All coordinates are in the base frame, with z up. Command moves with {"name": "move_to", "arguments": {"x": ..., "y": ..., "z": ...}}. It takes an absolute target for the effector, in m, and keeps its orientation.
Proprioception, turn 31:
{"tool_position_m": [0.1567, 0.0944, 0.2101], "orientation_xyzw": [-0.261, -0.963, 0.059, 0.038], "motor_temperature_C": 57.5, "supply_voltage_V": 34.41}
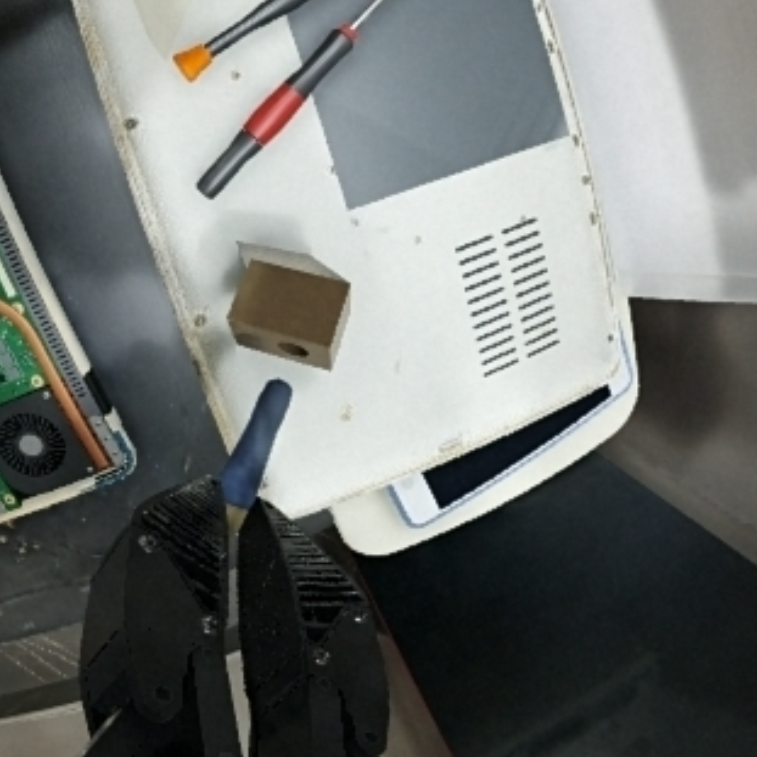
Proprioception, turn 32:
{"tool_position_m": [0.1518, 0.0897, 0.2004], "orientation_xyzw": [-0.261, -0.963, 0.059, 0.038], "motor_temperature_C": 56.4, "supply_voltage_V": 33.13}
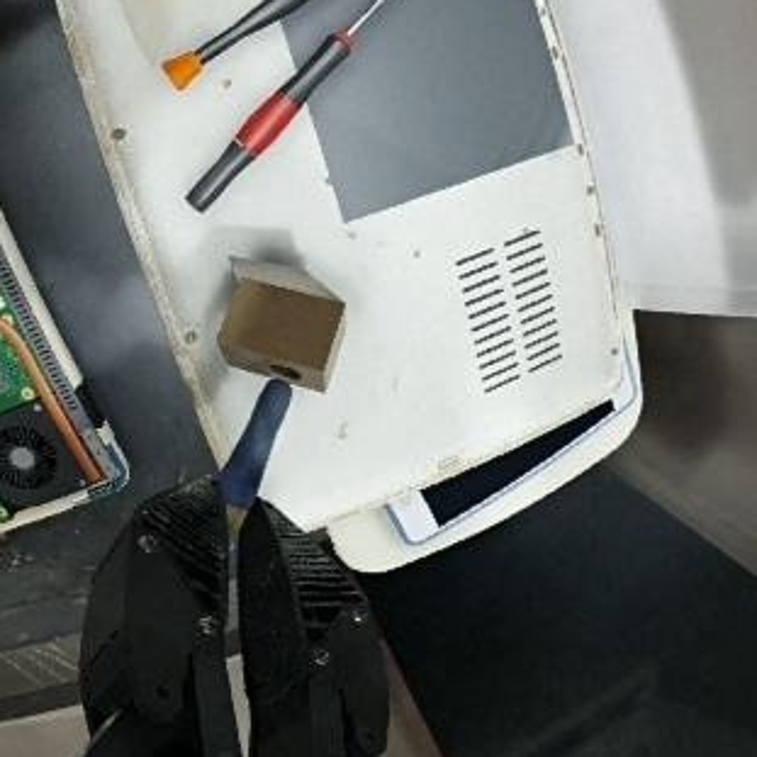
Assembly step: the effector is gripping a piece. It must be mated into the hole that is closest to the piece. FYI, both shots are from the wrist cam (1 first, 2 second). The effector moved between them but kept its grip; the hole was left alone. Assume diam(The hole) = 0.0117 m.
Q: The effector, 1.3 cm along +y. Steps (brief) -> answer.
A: Now at [0.1518, 0.0897, 0.2004]
Move by [0.0000, 0.0130, 0.0000]
x: 0.1518 + 0.0000 = 0.1518
y: 0.0897 + 0.0130 = 0.1027
z: 0.2004 + 0.0000 = 0.2004
=> {"name": "move_to", "arguments": {"x": 0.1518, "y": 0.1027, "z": 0.2004}}

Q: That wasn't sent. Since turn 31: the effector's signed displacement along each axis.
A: [-0.0049, -0.0047, -0.0097]
